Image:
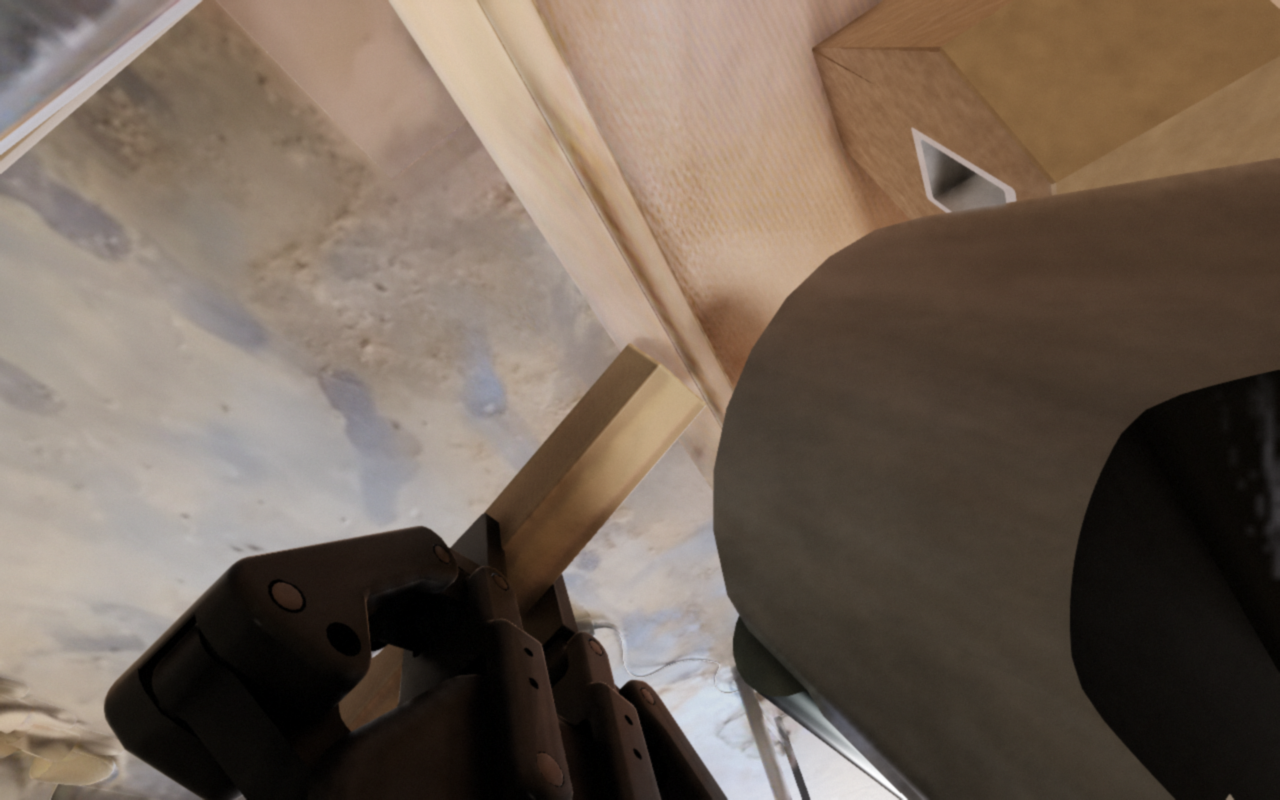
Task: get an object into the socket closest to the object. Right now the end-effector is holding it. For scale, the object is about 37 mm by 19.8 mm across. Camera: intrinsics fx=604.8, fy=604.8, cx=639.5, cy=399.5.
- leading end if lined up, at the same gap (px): (666, 368)

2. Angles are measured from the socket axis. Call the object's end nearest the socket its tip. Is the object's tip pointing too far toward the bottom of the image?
No

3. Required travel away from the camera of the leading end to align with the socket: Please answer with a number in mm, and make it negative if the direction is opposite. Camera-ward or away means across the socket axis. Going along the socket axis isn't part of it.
4.2

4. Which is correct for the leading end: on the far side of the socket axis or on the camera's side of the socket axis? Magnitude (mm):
camera's side, 4.2 mm

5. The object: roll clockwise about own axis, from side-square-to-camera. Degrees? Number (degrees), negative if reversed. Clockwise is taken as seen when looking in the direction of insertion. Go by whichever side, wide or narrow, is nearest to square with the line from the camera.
21

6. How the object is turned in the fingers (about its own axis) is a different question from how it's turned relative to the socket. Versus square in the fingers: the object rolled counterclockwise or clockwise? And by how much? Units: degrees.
0 degrees

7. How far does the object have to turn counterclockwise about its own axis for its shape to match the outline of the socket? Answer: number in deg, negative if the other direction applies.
-18

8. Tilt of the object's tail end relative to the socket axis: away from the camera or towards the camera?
towards
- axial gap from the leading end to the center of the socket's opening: 100.1 mm
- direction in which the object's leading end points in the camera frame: [0.65, -0.76, -0.02]
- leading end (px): (665, 371)
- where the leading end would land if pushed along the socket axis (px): (971, 194)
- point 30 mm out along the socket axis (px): (867, 250)
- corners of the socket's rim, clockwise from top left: (920, 138), (1004, 190), (1012, 256), (933, 197)
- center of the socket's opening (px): (964, 194)
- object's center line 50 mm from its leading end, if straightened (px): (536, 446)
